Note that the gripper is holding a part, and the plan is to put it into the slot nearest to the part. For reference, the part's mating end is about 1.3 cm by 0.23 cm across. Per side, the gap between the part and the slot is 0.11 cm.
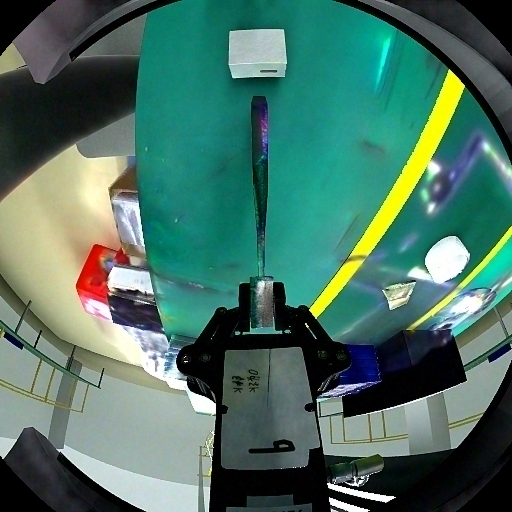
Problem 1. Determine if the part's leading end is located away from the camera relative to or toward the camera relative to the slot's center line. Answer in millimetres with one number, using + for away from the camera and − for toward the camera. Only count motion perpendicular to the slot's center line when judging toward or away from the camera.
-15.0
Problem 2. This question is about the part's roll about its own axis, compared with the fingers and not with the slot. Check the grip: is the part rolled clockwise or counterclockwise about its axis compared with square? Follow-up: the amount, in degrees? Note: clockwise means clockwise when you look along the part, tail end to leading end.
Can't tell exactly from this view: somewhere between 31 deg clockwise and 2 deg clockwise. I'd look again from closer, or from another side.
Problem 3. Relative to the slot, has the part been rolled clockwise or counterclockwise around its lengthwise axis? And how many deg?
Can't tell exactly from this view: probably between 17 deg clockwise and 12 deg counterclockwise. A closer look or another angle would help.
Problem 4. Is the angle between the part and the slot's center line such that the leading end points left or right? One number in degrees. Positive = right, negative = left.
0
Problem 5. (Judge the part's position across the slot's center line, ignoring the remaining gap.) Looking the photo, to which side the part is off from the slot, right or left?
Left
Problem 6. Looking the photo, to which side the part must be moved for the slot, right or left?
Right
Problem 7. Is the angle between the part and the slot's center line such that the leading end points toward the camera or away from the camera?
away
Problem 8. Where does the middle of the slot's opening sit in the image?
(268, 71)
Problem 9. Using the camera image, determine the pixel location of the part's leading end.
(259, 96)
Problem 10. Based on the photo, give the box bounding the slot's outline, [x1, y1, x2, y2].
[260, 70, 277, 72]
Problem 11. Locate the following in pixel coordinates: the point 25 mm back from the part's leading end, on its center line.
(259, 122)
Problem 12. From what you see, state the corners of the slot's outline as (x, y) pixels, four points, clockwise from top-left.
(260, 70), (277, 70), (277, 72), (260, 72)
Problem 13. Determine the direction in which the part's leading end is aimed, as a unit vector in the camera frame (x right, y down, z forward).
[-0.01, -0.99, -0.12]
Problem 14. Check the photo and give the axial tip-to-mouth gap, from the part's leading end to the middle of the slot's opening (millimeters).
35.2
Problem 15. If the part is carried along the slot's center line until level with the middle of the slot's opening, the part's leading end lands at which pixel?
(258, 62)
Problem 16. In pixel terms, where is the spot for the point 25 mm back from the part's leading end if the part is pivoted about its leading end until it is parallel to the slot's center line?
(259, 123)
